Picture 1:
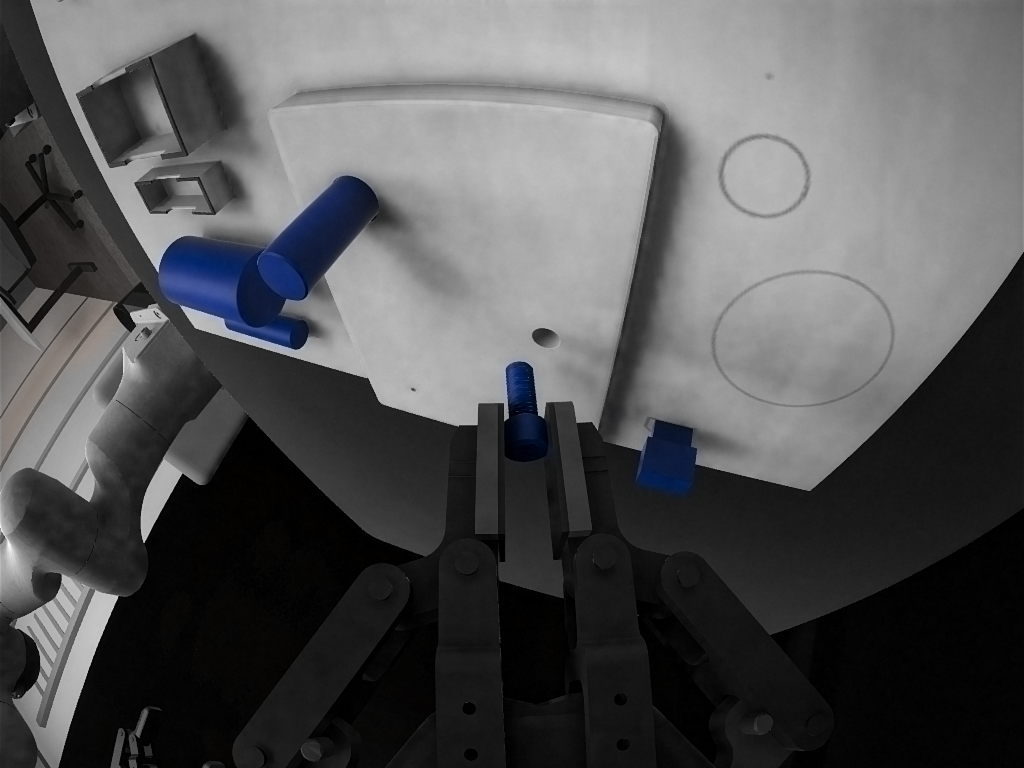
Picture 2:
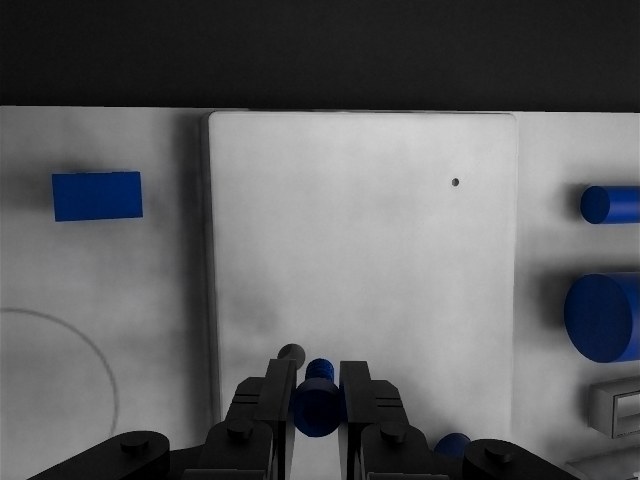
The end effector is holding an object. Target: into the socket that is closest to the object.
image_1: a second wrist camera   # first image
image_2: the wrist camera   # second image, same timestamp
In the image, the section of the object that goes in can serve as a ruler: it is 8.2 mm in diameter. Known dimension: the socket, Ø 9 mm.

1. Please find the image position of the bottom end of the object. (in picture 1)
(519,369)

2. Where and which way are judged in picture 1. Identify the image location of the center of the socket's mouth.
(546,338)

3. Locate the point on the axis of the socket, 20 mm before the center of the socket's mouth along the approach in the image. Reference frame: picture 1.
(527,388)

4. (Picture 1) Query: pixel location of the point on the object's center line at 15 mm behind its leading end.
(523,411)

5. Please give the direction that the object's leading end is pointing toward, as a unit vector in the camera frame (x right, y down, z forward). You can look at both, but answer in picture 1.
[-0.06, -0.79, 0.61]

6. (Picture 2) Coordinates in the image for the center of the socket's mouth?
(291,357)

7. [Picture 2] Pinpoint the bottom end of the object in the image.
(320,371)

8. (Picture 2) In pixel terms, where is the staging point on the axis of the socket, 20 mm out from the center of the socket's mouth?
(312,379)

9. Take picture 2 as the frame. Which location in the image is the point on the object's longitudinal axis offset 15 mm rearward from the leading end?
(318,392)

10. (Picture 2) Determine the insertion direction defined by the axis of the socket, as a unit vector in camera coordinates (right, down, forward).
[-0.34, -0.11, 0.93]

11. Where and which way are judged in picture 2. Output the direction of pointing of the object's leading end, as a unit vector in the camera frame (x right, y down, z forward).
[0.03, -0.16, 0.99]

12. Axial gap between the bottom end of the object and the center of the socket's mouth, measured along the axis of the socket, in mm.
14.4 mm

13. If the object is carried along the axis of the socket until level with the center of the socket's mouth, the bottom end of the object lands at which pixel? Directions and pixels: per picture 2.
(304,356)

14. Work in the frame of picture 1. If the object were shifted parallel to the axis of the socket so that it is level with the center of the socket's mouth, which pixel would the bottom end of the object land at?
(533,335)

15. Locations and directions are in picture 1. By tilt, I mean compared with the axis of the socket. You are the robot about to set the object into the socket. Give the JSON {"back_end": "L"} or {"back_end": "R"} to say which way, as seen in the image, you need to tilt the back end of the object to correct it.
{"back_end": "L"}

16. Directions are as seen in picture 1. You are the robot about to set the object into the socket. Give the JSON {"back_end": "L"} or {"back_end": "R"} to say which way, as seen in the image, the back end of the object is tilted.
{"back_end": "R"}

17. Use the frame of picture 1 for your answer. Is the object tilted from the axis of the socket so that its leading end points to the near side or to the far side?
far side

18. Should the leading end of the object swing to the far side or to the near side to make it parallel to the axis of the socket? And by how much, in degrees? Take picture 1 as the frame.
7 degrees to the near side

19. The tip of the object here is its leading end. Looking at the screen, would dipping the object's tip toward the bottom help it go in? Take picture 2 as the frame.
Yes

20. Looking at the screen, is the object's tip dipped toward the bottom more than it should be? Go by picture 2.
No
